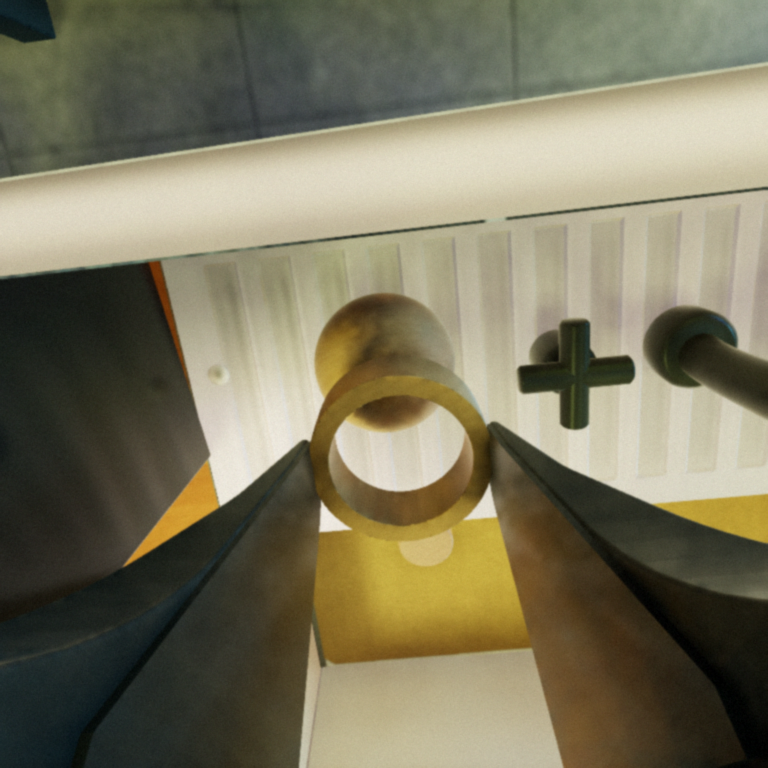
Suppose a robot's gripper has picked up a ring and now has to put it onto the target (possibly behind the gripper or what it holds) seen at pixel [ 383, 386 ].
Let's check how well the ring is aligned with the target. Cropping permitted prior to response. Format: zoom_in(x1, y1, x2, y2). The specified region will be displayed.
zoom_in(220, 310, 520, 610)
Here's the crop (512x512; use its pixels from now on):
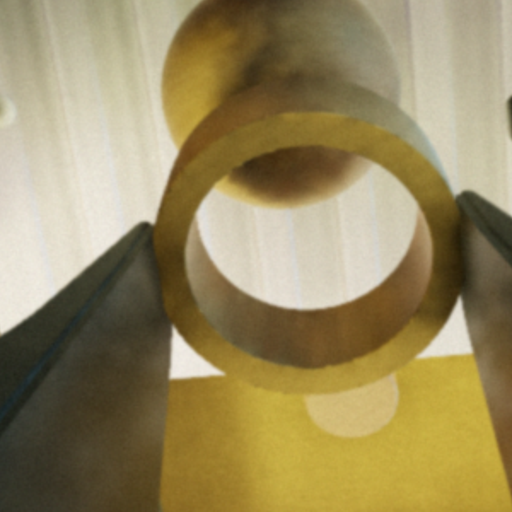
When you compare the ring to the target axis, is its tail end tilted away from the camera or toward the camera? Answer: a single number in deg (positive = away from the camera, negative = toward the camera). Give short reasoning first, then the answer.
If it were straight, the ring would be seen about 25° from end-on
It's seen about 24° from end-on
Its tail end leans 25 - 24 = 1° toward the camera, so its leading end points away from the camera
So: -1
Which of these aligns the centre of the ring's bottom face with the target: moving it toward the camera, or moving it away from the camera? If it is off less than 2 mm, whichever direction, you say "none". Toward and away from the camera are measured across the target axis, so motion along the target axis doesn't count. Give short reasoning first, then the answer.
Leading end at (306, 212), target at (279, 130)
Gap along the axis ≈ 9.8 mm
Pushed straight on, it lands at (306, 185)
Its miss has a component of 55.8 px away from the camera
Scale that way ≈ 6.09 px/mm
Offset = 55.8 / 6.09 = 9.2 mm
So: toward
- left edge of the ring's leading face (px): (165, 212)
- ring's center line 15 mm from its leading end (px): (308, 260)
